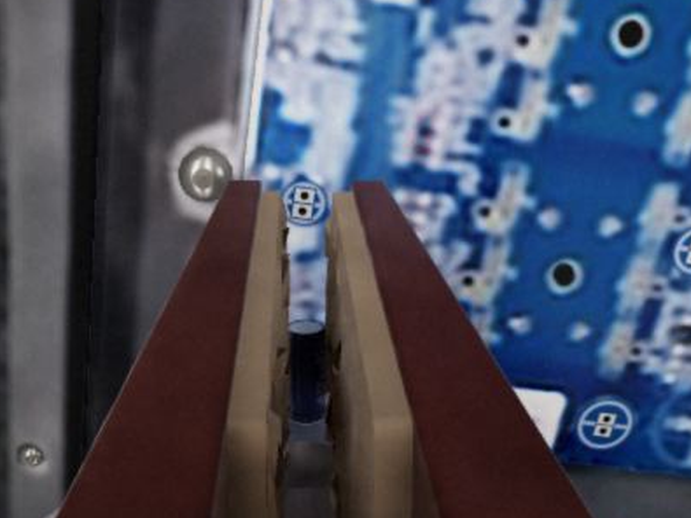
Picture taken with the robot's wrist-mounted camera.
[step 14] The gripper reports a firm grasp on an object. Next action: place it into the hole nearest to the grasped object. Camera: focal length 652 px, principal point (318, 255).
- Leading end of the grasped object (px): (306, 415)
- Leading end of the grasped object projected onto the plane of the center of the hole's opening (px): (305, 441)
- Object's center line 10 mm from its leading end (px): (305, 334)
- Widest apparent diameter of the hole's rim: 80 px
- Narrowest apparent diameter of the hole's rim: 49 px
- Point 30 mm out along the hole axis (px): (307, 197)
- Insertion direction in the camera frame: [-0.02, 0.95, 0.31]
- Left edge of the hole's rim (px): (263, 463)
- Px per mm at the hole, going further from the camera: 5.6
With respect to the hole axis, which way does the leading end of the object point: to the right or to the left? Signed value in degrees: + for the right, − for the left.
1
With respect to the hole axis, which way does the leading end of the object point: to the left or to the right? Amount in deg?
1 degree right
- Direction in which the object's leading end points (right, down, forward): [0.00, 0.96, 0.28]
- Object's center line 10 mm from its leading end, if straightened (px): (307, 336)
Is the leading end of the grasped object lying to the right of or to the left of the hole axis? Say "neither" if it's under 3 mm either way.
neither
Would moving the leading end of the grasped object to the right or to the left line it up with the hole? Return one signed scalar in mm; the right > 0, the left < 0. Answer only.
0
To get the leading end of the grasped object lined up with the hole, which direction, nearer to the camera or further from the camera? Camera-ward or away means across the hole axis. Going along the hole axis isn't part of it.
Nearer
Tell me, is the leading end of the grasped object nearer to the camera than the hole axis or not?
No
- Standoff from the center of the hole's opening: 3 mm
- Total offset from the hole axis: 4 mm
